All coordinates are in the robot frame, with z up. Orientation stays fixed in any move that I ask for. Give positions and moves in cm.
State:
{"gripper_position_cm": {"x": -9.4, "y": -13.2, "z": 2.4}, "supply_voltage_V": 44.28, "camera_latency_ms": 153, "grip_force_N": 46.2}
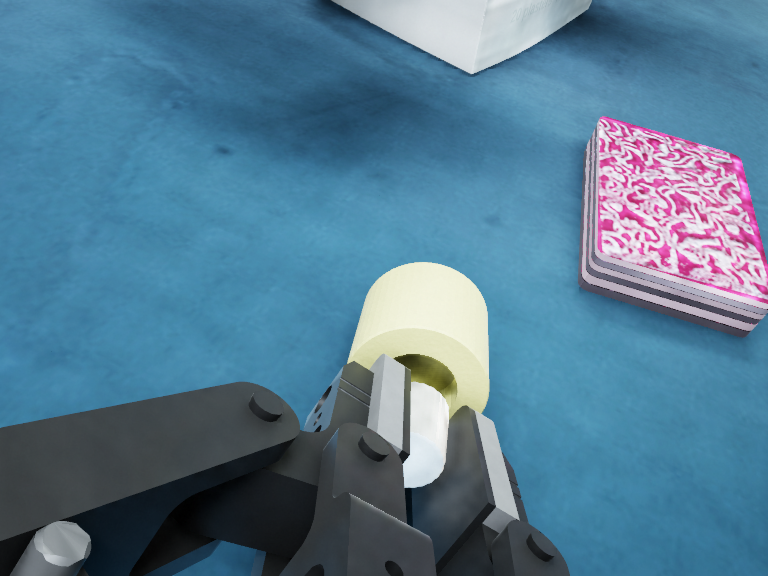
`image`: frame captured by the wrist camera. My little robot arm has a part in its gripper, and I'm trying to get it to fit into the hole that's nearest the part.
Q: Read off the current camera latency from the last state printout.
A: 153 ms

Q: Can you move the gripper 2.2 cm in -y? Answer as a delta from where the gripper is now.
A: {"x": 0.0, "y": -2.2, "z": 0.0}
